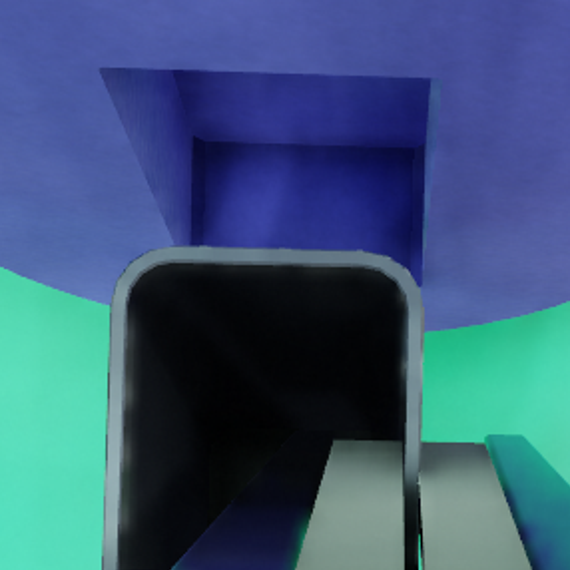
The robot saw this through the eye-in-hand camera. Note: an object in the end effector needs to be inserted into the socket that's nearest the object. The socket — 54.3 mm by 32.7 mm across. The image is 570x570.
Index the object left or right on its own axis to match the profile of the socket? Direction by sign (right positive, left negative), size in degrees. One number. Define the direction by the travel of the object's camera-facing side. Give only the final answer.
0
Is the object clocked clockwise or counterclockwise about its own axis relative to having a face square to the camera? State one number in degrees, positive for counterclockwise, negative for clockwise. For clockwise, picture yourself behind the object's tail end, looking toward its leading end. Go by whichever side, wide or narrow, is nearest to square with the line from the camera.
+5
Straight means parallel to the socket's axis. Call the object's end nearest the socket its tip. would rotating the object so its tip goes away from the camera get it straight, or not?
no
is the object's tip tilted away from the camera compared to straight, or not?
yes
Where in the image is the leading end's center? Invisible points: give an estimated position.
(291, 349)
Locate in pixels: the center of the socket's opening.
(291, 201)
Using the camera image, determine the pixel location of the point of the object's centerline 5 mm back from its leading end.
(289, 391)
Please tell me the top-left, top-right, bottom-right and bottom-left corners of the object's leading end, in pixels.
(133, 242), (403, 249), (398, 422), (214, 417)
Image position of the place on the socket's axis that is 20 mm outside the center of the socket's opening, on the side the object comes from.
(287, 371)
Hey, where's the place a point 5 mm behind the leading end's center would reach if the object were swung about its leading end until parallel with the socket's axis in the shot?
(290, 391)
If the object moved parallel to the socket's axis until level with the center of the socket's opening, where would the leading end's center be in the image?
(294, 203)
